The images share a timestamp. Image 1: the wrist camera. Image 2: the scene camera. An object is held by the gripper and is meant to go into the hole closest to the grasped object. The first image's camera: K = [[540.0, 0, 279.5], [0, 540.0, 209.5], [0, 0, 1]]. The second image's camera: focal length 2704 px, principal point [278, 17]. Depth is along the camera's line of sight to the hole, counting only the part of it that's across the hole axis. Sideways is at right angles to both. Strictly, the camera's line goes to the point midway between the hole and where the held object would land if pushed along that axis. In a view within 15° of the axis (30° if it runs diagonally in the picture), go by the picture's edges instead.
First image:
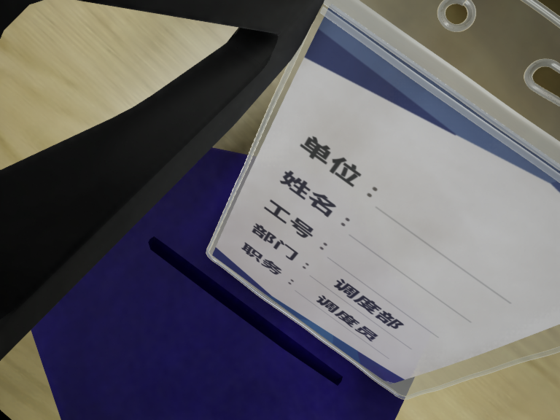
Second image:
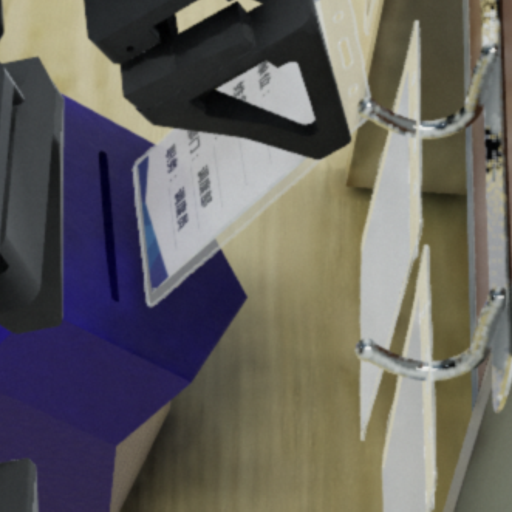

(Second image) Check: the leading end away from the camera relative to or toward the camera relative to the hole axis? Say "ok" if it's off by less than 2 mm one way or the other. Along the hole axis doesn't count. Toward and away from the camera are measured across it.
toward

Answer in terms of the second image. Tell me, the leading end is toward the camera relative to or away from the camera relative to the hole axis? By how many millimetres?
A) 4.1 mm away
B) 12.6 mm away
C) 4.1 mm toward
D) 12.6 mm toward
D

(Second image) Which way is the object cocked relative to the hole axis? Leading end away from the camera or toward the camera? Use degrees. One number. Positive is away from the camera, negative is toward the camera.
-1

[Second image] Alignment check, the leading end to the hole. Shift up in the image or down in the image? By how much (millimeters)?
up, 11.3 mm

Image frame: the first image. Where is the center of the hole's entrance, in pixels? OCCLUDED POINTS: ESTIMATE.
[243, 311]

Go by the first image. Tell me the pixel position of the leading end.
[302, 326]

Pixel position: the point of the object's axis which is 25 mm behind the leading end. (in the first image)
[332, 302]

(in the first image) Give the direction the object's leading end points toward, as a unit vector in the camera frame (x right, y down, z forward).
[-0.29, 0.44, 0.85]

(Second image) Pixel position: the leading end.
[139, 236]

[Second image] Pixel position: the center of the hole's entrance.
[108, 223]

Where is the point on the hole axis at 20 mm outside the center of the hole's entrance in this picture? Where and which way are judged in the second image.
[141, 192]

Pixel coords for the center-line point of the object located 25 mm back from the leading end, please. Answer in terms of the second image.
[183, 197]

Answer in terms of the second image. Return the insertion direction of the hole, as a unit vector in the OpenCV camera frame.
[-0.66, 0.61, 0.45]

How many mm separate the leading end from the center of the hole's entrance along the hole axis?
14.3 mm

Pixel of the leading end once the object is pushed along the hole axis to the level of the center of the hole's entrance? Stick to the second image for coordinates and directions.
[114, 257]

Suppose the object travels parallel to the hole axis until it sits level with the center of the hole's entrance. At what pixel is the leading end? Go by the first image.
[288, 337]

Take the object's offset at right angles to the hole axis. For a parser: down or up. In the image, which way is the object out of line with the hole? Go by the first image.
down

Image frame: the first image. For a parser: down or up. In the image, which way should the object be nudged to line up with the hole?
up
